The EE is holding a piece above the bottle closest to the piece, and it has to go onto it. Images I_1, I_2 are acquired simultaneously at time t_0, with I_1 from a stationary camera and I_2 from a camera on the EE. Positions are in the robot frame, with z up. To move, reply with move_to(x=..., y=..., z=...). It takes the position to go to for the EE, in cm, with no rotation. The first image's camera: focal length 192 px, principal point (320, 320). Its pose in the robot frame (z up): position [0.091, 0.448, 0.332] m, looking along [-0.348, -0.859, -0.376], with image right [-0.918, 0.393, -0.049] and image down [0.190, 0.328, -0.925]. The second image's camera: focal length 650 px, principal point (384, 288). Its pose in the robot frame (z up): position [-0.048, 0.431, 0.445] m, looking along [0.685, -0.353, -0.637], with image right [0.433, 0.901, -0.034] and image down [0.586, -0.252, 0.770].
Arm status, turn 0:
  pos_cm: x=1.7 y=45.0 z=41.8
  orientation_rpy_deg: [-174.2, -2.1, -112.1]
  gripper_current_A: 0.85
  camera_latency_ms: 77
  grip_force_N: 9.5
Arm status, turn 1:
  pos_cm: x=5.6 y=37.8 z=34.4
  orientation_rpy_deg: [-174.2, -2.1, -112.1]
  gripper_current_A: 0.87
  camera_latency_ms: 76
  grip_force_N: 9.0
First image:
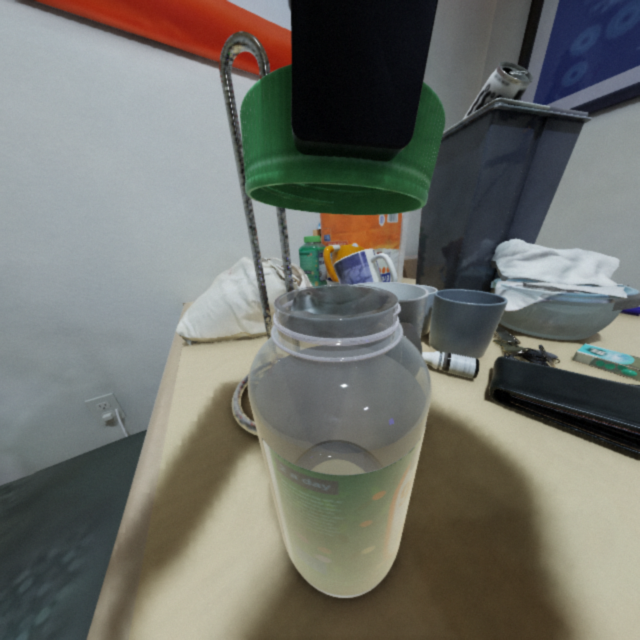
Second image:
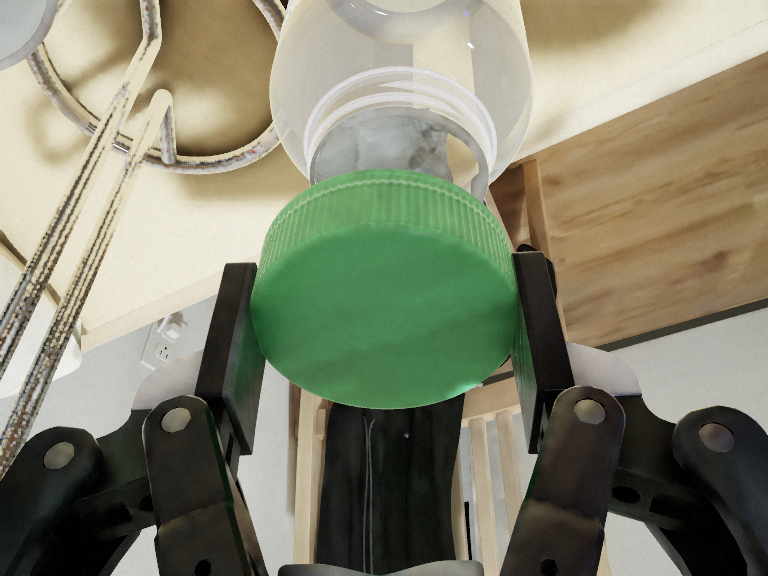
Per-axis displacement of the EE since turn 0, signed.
x=3.9 y=-7.2 z=-7.4
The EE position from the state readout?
x=5.6 y=37.8 z=34.4
